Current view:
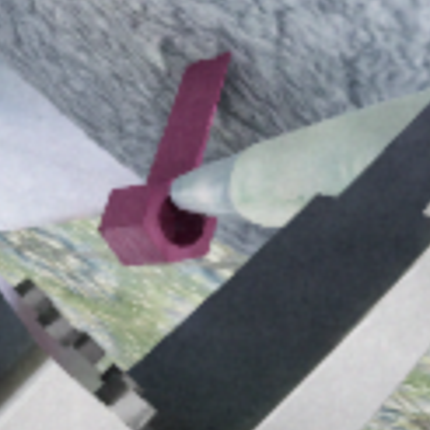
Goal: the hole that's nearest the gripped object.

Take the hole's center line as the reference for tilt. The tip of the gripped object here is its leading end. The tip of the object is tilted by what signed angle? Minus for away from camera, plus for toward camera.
-8.9°

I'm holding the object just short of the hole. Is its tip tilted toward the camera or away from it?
Away from the camera.

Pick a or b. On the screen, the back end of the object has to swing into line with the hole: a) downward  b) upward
b

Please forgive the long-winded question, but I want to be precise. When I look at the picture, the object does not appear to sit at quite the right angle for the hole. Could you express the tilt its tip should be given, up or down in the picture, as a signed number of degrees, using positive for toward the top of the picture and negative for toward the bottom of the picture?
-3.2°

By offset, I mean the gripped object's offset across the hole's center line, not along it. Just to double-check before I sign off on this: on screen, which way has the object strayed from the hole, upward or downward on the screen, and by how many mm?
Upward, 5.8 mm

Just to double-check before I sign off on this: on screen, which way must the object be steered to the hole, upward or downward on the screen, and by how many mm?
Downward, 5.8 mm

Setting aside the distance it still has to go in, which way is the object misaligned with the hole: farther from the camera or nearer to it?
Farther

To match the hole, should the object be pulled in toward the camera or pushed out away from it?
Pulled in
